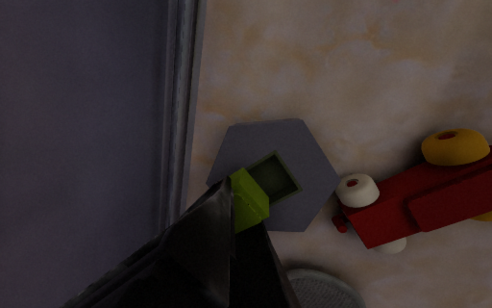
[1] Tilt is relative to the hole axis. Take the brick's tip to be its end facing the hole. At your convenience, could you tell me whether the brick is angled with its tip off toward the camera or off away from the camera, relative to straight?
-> Toward
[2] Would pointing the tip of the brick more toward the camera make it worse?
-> Yes
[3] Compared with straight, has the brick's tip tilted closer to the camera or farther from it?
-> Closer to the camera.
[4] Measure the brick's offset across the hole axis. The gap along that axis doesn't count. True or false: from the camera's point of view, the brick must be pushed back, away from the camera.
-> False
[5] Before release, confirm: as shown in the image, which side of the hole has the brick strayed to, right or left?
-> Left
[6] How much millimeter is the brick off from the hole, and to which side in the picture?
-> 19.1 mm to the left
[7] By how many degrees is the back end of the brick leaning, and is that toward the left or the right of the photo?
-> 5°, toward the right.
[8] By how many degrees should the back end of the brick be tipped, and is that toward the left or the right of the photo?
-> 5°, toward the left.
